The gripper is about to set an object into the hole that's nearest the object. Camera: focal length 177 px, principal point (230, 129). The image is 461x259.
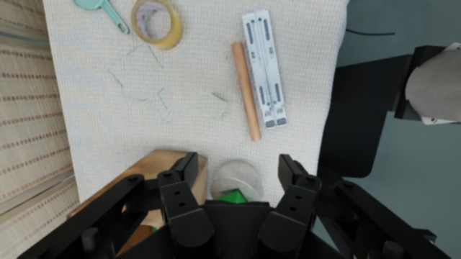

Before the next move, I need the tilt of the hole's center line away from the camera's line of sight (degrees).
54
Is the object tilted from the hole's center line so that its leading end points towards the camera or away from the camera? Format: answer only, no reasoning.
Away
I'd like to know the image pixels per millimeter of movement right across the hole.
0.4
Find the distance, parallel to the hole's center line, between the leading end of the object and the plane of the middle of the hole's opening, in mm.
Can't tell exactly at this size: probably 0 to 21 mm. A closer look would settle it.
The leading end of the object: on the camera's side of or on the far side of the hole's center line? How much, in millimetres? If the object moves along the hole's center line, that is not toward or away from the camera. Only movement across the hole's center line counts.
Can't tell exactly from this view: probably between 6.0 mm to the camera's side and 11.0 mm to the far side. I'd look again from closer, or from another side.
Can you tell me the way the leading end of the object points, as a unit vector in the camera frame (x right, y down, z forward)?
[0.16, -0.46, 0.87]
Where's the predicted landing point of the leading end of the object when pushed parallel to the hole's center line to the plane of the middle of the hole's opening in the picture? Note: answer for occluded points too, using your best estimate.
(235, 199)
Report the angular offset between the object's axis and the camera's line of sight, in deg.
51
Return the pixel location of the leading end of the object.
(233, 202)
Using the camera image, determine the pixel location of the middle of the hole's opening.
(234, 198)
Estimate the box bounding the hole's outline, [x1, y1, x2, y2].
[219, 187, 251, 208]
